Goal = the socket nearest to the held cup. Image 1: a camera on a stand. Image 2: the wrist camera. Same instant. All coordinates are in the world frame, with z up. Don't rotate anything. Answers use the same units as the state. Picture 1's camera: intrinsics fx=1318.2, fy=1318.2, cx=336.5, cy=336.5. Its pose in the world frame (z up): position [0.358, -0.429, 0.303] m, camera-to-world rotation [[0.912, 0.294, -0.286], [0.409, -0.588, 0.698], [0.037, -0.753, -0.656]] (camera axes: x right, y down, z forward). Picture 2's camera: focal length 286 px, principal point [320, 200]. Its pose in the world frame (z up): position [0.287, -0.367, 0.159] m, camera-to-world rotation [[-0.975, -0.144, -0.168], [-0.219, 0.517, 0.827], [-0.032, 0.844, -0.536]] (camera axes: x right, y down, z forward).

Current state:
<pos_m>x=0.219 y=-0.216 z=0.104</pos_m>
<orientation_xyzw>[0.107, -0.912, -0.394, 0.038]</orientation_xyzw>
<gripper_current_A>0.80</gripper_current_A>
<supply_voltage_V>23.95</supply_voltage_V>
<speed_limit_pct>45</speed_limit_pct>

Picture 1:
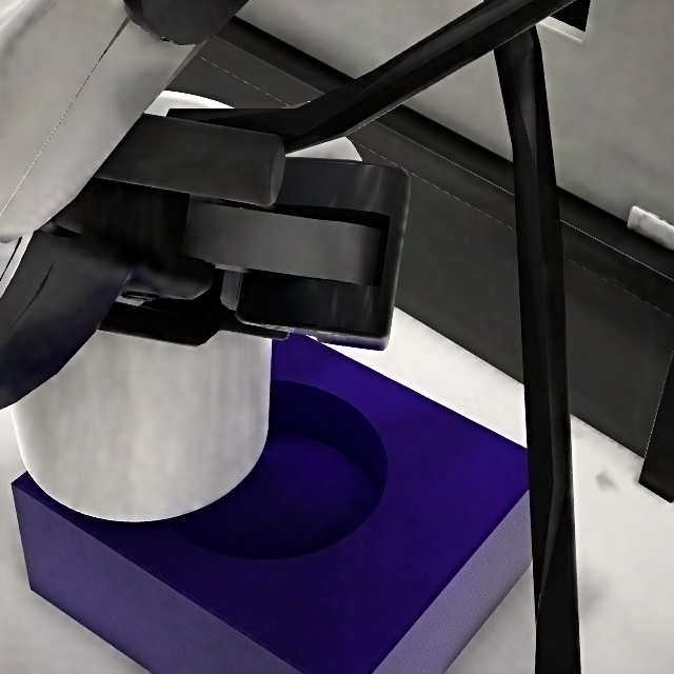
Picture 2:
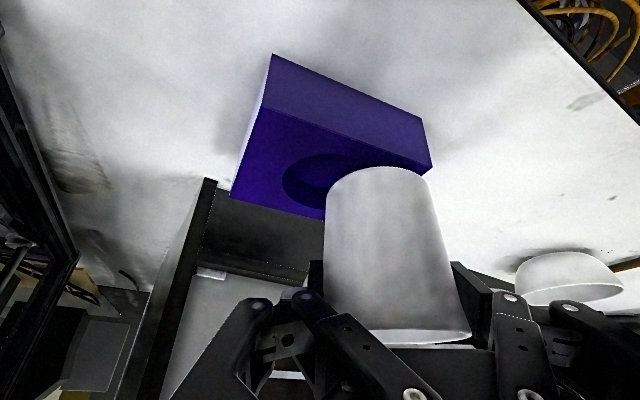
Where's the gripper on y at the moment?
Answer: -0.216

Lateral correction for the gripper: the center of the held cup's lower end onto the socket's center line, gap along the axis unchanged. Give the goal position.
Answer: x=0.245 y=-0.199 z=0.104
